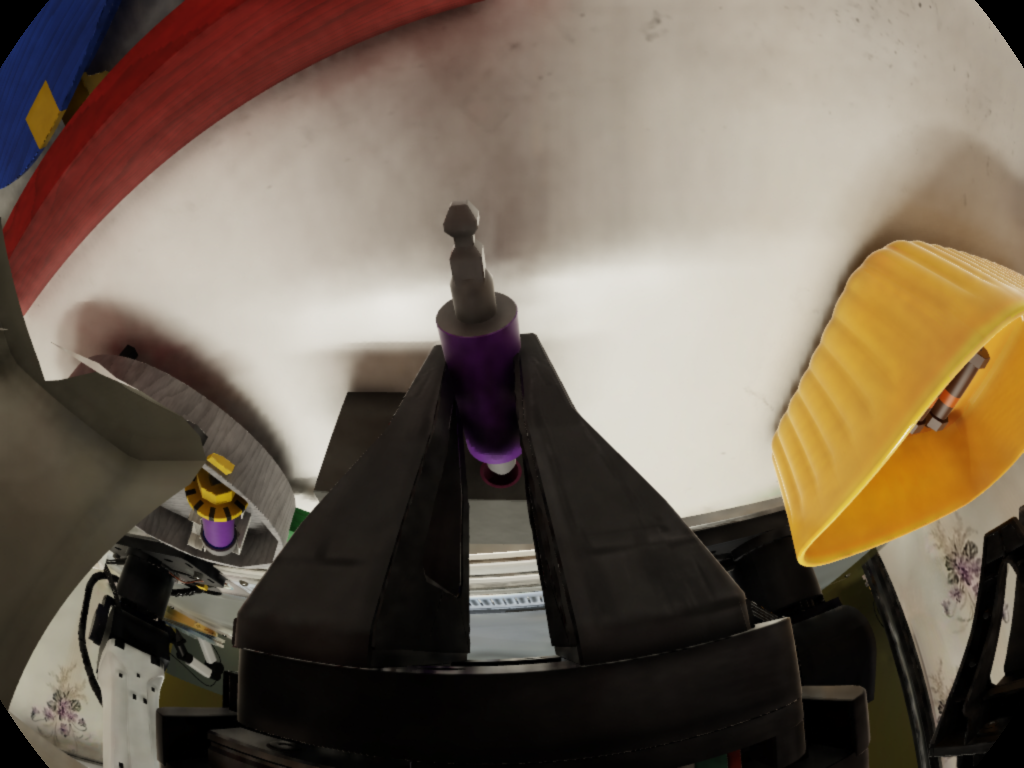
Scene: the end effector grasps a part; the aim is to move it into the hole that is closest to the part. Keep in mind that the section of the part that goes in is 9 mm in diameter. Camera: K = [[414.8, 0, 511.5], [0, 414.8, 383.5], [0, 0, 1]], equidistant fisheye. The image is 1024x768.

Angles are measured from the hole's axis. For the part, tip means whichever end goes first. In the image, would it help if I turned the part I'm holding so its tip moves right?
No
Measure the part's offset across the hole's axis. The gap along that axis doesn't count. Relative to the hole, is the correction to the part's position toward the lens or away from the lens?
Away from the lens
